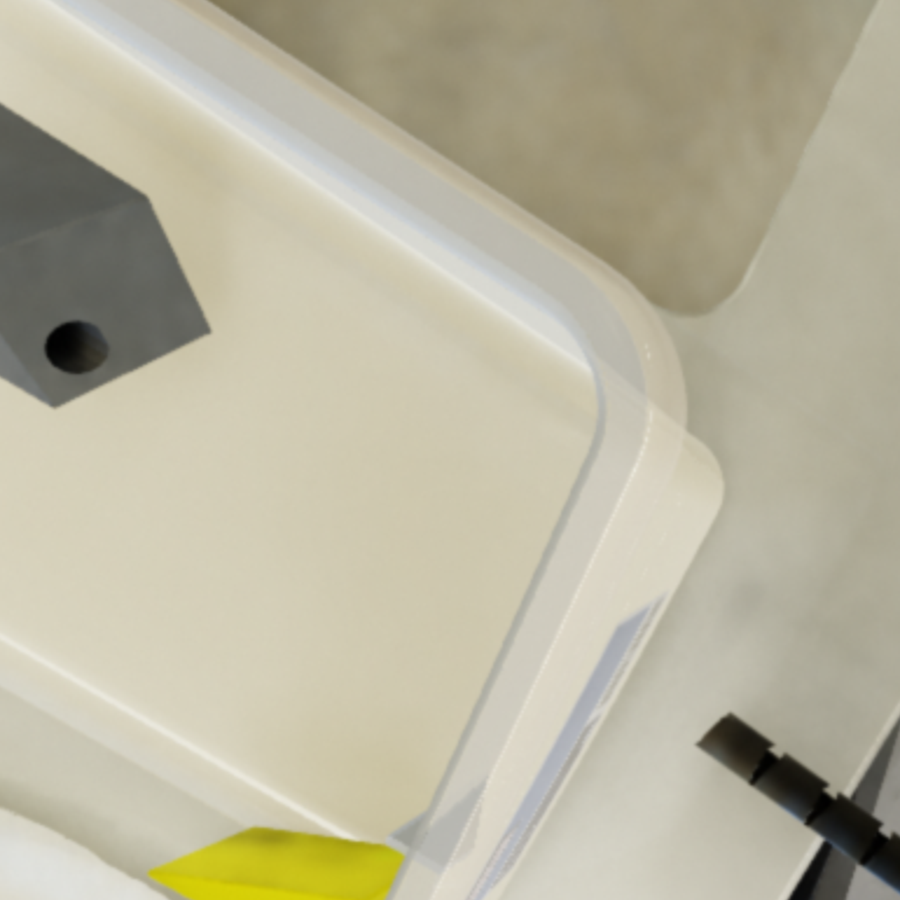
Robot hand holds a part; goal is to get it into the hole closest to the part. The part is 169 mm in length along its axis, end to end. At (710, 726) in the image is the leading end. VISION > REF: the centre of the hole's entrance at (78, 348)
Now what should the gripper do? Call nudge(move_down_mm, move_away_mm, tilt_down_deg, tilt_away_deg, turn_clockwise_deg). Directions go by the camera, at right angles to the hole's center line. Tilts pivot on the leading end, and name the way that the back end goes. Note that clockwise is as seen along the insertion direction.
nudge(0.2, 0.4, -5, 1, 0)
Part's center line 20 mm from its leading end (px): (782, 778)
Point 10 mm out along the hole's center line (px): (125, 376)
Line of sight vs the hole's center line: 46.2°
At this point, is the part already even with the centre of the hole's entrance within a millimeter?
No
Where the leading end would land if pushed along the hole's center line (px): (77, 346)
